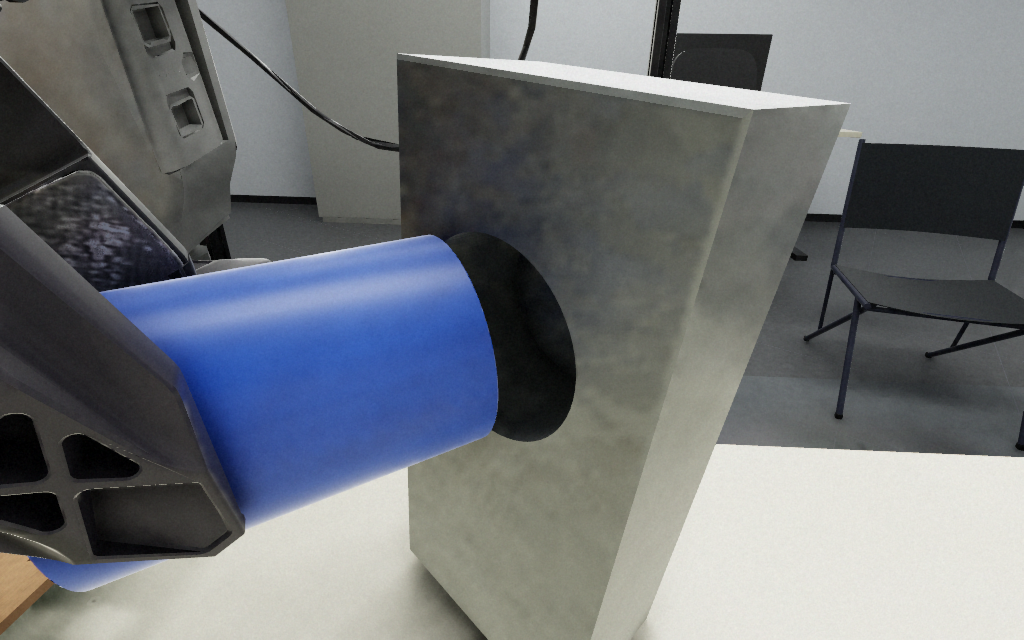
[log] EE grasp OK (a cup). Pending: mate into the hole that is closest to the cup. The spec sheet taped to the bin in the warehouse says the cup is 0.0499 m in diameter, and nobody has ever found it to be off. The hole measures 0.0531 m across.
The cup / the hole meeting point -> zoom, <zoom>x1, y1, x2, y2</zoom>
<zoom>200, 40, 730, 570</zoom>
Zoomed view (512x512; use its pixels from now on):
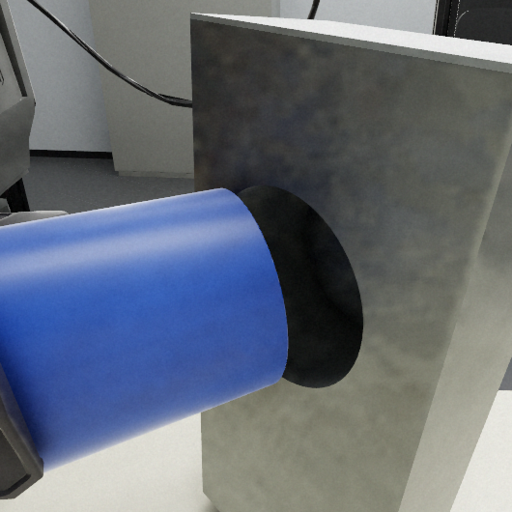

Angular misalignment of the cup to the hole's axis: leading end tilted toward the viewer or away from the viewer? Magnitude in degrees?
14° toward

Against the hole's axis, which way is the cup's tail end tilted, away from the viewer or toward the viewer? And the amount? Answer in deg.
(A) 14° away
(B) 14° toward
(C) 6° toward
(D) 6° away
A

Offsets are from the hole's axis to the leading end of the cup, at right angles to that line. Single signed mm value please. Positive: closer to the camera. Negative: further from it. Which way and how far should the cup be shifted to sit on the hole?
5.2

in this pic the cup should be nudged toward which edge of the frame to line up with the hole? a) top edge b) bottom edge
b

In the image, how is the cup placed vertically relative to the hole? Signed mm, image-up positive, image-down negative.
+4.5 mm

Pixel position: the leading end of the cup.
(240, 287)

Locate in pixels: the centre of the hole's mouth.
(279, 290)

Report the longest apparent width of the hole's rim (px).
214

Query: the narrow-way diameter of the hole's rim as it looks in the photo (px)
129

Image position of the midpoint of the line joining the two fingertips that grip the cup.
(22, 390)

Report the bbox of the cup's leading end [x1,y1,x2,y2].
[205, 188, 288, 384]

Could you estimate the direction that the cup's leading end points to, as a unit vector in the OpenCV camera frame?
[0.87, -0.24, 0.44]

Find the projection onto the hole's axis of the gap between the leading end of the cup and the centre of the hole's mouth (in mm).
6.8

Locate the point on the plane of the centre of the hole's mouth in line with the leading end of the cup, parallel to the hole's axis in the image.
(261, 279)

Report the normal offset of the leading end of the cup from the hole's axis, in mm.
6.8
